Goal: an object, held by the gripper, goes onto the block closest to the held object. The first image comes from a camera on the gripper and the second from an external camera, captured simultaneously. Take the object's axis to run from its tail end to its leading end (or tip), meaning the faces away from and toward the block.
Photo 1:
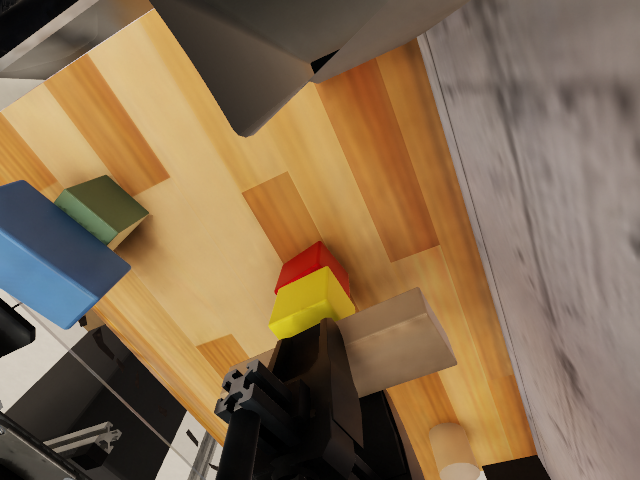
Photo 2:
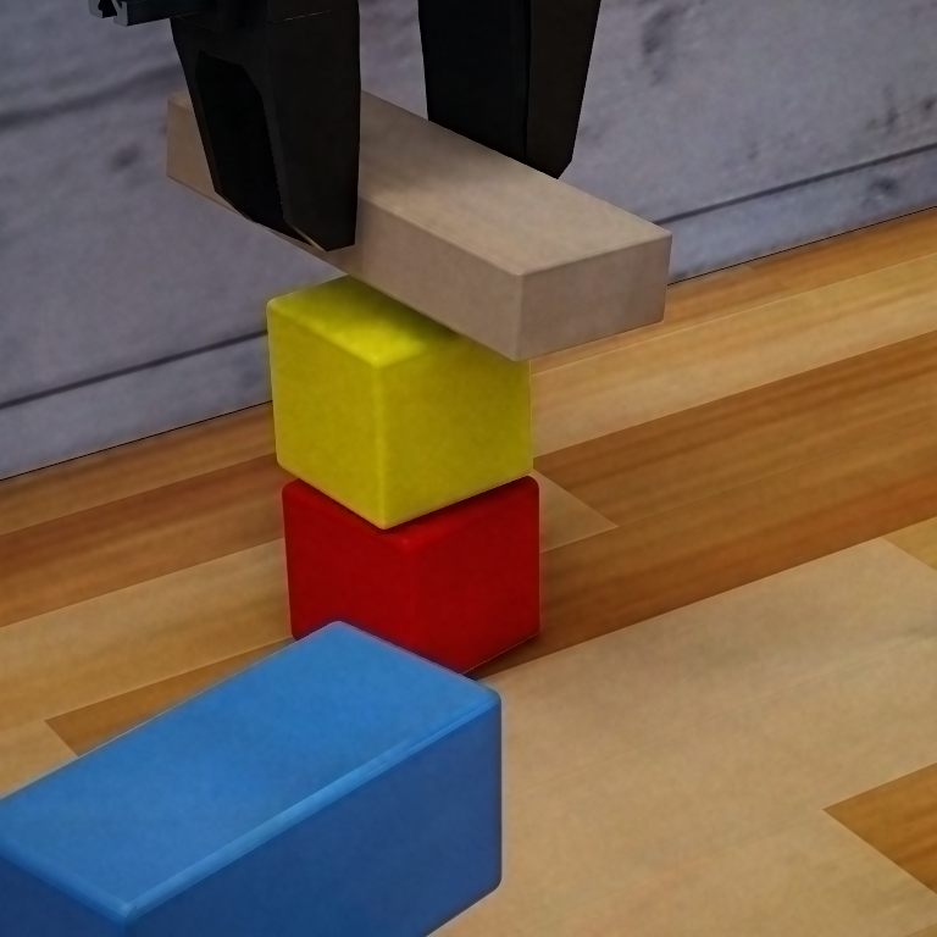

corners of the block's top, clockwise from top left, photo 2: [260, 299], [415, 248], [534, 305], [375, 360]
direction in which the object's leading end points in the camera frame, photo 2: [-0.04, 0.90, 0.44]

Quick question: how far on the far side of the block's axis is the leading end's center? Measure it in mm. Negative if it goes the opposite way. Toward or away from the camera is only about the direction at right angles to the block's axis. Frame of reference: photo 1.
2
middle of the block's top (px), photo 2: [396, 302]
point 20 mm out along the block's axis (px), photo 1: [309, 375]
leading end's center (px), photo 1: [332, 351]
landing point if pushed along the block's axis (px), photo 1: [332, 341]
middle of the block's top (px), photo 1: [313, 337]
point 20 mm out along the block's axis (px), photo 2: [390, 180]
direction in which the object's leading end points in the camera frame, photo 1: [0.03, -0.50, 0.86]
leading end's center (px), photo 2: [402, 246]

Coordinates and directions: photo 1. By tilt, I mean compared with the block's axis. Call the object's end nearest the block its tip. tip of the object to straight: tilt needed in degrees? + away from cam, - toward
+4°

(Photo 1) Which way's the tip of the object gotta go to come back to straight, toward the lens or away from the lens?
Away
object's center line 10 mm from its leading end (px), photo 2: [404, 185]
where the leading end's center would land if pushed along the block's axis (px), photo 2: [404, 279]
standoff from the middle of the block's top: 6 mm

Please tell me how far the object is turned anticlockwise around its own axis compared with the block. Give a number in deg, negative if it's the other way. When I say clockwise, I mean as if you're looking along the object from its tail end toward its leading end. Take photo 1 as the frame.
1
